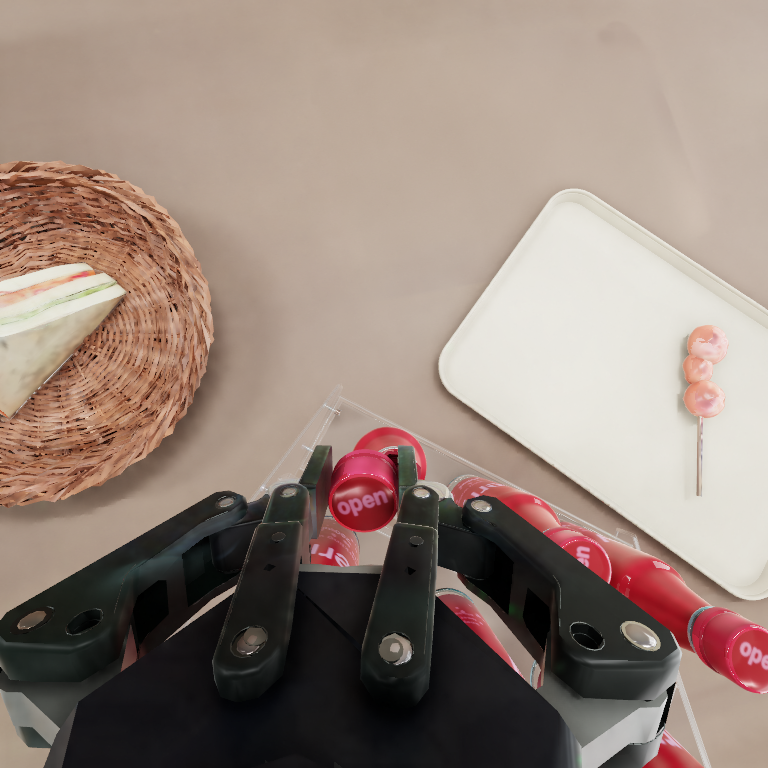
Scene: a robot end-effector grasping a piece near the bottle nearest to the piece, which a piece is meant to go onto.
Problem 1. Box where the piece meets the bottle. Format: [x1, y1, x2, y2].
[270, 370, 430, 530]
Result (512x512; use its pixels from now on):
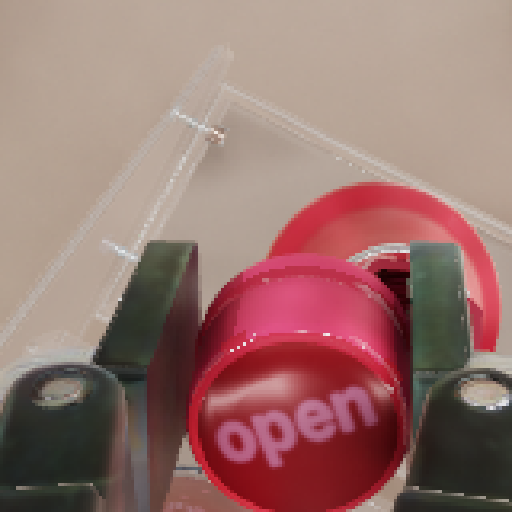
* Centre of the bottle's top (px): (404, 339)
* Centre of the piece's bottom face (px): (306, 350)
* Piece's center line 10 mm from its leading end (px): (301, 394)
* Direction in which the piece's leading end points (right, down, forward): [0.01, -0.30, 0.95]
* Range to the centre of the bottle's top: 17.3 cm

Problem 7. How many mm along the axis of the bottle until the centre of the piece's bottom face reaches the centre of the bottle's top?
Hard to tell when looking along the axis: probably 4 to 23 mm. A side view would settle it.
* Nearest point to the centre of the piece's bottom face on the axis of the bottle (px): (409, 346)
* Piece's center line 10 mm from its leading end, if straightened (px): (306, 359)
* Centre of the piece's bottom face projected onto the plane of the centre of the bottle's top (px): (306, 343)

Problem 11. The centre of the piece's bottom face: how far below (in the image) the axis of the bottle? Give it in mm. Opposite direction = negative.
0.5

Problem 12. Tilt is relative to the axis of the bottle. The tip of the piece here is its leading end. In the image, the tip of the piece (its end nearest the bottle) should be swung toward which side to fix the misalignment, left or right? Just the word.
left

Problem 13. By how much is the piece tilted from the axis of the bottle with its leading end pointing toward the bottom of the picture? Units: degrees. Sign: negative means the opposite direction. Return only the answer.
-26

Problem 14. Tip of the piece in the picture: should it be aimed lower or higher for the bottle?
lower

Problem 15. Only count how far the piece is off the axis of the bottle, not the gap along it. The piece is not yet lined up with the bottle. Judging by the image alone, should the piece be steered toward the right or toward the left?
Toward the right

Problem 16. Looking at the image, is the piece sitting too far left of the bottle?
Yes
